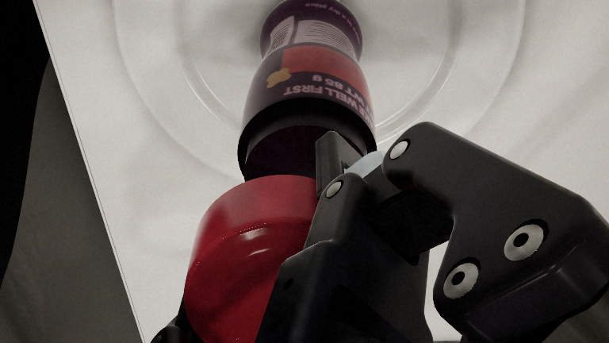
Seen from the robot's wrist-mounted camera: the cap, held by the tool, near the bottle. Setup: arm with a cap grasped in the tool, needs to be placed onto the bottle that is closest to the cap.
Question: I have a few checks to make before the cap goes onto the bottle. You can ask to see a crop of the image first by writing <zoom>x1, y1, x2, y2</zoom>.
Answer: <zoom>100, 33, 410, 343</zoom>
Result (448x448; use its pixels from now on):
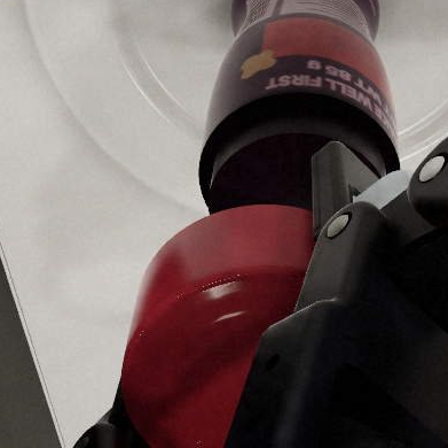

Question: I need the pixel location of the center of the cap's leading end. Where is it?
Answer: [265, 315]

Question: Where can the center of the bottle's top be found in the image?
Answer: [298, 209]

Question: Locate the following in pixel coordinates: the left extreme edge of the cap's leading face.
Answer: [136, 313]

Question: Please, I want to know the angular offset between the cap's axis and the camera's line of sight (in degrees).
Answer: 37°

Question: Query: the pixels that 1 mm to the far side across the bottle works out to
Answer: 3.4

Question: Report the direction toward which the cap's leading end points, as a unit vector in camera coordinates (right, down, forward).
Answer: [-0.04, -0.48, 0.87]

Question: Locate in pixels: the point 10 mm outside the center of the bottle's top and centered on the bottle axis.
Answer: [297, 236]

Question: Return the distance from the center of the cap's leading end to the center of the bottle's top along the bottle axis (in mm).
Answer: 38.4 mm

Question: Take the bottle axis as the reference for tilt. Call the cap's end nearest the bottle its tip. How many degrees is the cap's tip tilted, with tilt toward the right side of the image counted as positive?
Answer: -3°

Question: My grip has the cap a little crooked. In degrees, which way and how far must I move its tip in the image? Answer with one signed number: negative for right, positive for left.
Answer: -3°

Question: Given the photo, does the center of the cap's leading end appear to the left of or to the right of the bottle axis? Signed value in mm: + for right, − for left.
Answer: -5.8

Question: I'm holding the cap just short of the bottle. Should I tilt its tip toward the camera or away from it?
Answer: Toward the camera.

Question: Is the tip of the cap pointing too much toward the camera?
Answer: No

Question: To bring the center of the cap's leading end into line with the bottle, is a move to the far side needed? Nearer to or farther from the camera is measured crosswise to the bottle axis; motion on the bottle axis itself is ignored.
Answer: Yes
